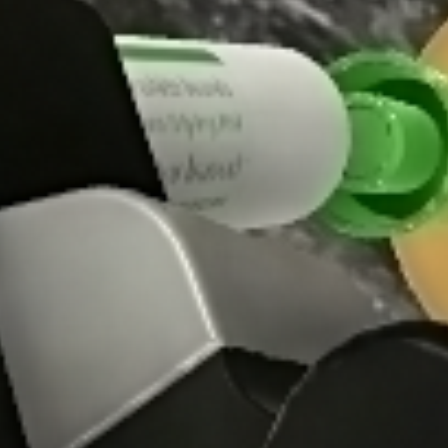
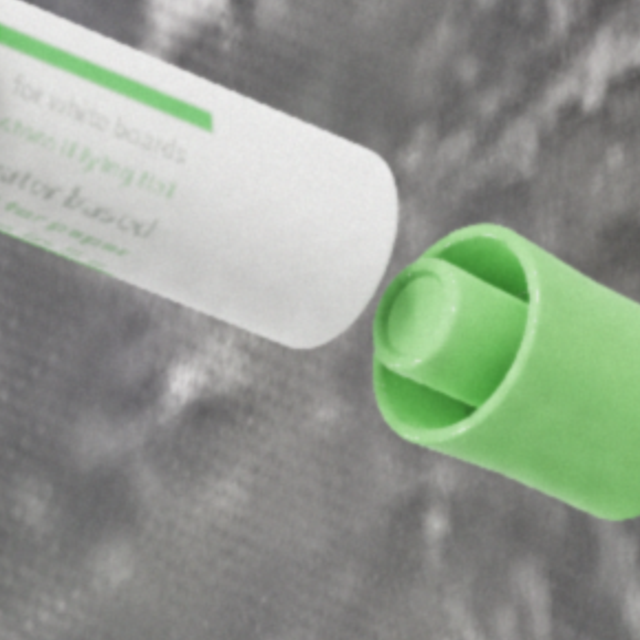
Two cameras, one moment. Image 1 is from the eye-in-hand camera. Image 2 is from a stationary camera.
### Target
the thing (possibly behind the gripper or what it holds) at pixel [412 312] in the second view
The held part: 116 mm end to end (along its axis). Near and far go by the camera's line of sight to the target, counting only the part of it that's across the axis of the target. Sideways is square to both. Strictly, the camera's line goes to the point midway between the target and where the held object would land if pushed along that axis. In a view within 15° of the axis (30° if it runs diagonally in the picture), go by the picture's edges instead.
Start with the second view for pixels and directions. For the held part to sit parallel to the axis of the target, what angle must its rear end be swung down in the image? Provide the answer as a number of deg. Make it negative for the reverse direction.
-2
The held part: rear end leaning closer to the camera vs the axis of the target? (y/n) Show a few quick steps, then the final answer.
If it were straight, the held part would be seen about 52° from end-on
It's seen about 58° from end-on
Its rear end leans 58 - 52 = 6° farther from the camera, so its leading end points closer to the camera
Answer: no
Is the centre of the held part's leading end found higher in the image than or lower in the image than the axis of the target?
higher
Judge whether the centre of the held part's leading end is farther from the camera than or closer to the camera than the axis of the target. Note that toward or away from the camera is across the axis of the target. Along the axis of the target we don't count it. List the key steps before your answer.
The second view: leading end at (336, 251), target at (412, 312)
The first view: leading end at (272, 135), target at (356, 141)
Let g be the gap along the axis, d the offset away from the second view's camera, and s the offset downward in the second view
s ≈ -1.9 mm
In the second view it looks 7.6 mm out along the axis: 0.78 g + 0.63 d = 7.6
In the first view it looks 8.0 mm out along the axis: 0.33 g + 0.89 d - 0.3 s = 8.0
Solving: g = 4.3 mm, d = 6.8 mm
Answer: farther
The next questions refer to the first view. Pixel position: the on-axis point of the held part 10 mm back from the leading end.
(220, 137)
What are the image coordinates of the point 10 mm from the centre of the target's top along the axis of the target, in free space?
(319, 137)
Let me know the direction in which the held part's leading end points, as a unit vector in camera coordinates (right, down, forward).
[0.47, -0.06, 0.88]
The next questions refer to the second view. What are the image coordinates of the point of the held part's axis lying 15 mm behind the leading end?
(187, 190)
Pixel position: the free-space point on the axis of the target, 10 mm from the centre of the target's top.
(323, 271)
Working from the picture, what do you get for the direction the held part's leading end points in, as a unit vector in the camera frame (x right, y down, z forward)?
[0.80, 0.27, 0.54]
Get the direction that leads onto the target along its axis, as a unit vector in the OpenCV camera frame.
[0.73, 0.27, 0.63]
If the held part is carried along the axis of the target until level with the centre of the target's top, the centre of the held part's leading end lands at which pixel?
(374, 269)
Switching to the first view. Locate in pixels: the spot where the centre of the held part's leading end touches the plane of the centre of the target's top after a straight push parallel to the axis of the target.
(289, 137)
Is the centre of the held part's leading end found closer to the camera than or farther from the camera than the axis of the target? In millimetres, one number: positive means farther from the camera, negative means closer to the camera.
6.9
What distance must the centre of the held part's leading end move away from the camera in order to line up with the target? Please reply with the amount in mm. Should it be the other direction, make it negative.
-6.9
